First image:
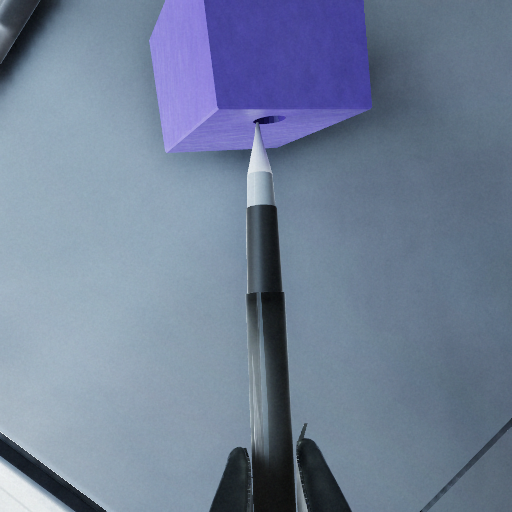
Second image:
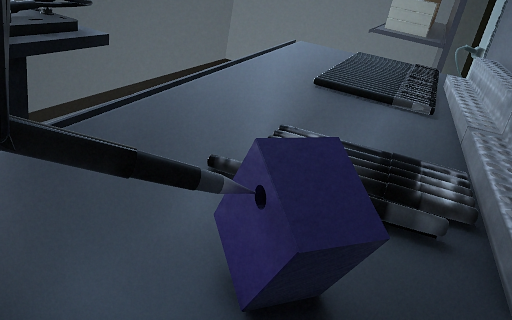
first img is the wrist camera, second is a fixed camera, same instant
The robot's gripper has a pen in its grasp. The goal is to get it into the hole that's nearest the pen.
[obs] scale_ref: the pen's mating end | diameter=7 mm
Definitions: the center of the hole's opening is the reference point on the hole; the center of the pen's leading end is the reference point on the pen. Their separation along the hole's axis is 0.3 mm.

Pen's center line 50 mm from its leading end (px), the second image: [118, 160]
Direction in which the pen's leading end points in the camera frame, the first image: [-0.04, -0.99, 0.16]
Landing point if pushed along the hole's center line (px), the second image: [256, 193]
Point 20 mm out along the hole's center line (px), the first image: [277, 194]
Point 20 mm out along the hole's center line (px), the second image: [207, 201]
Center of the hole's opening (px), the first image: [269, 120]
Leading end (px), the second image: [255, 193]

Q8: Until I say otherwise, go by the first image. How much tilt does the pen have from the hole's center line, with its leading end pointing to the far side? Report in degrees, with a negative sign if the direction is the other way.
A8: 16

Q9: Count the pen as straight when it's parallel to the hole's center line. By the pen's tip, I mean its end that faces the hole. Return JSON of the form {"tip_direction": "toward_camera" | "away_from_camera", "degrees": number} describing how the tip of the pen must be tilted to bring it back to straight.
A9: {"tip_direction": "toward_camera", "degrees": 16}
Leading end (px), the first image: [257, 123]
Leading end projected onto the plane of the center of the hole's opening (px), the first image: [257, 121]

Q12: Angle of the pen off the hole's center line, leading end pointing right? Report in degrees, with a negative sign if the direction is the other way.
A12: 4

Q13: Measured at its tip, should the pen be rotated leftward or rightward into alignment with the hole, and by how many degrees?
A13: Leftward, 4°
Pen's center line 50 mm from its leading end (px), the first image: [265, 309]
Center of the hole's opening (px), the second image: [260, 197]
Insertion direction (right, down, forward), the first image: [-0.12, -0.99, -0.12]

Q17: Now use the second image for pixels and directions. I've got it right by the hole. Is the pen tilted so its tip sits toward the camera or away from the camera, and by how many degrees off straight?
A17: Tip away from the camera, 5°
